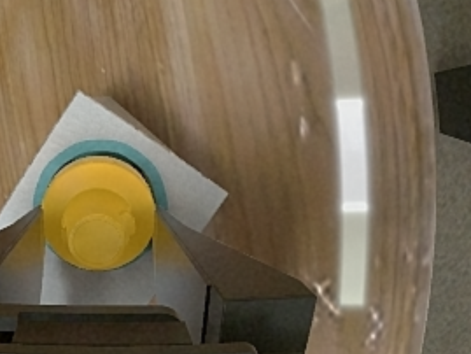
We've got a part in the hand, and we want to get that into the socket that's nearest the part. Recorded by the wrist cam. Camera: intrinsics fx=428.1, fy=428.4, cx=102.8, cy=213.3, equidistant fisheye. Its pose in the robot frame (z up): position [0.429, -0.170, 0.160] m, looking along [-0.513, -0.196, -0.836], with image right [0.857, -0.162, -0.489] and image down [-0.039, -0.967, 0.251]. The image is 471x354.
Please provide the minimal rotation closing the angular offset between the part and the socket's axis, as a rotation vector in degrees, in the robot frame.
[-7, 3, 4]
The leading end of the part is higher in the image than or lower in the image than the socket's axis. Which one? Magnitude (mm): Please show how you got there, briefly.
Leading end at (98, 209), socket at (100, 207)
Gap along the axis ≈ 3.2 mm
Pushed straight in, it lands at (98, 208)
Its miss has a component of 1.0 px toward the bottom of the picture
Scale that way ≈ 2.63 px/mm
Offset = 1.0 / 2.63 = 0.4 mm
Final answer: 0.4 mm lower
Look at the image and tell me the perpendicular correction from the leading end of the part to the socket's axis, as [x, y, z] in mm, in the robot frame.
[0.7, 0.3, -0.4]
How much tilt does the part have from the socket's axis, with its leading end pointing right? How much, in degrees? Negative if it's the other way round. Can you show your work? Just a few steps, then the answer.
Leading end at (98, 209)
30 mm back along its center line: (97, 241)
If it were straight, that would be at (99, 228)
The difference has a component of 2.1 px left
At about 3.33 px/mm, that's 2.1 / 3.33 = 0.6 mm
Its back end leans asin(0.6 / 30) = 1° that way, so its leading end points right
Final answer: 1
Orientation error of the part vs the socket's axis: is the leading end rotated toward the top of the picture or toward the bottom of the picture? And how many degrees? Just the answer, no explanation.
8° up
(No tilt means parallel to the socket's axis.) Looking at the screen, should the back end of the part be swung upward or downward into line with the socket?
upward
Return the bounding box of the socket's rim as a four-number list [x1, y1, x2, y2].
[43, 150, 156, 260]
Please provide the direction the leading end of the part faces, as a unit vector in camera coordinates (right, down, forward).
[0.00, -0.33, 0.94]
